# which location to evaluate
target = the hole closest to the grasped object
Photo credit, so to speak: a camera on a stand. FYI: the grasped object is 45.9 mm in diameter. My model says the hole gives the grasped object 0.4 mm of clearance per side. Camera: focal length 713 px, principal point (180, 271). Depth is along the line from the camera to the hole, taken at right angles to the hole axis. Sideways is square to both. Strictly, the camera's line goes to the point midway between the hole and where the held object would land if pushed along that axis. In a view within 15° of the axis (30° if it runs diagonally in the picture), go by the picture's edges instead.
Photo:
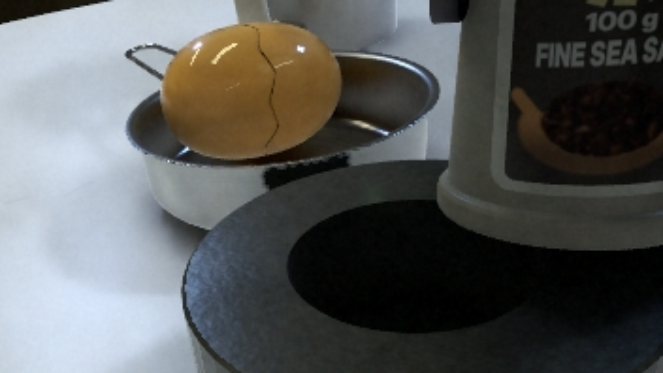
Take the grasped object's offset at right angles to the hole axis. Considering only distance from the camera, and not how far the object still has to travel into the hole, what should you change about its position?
Move it closer to the camera
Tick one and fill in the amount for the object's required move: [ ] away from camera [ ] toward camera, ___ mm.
Toward camera, 11.8 mm
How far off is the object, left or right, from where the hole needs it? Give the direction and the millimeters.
27.1 mm right
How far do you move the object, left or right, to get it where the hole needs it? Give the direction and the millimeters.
27.1 mm left
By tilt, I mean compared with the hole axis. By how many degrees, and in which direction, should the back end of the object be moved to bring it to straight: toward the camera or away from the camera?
9.4°, toward the camera
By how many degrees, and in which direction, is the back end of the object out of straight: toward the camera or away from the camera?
9.4°, away from the camera
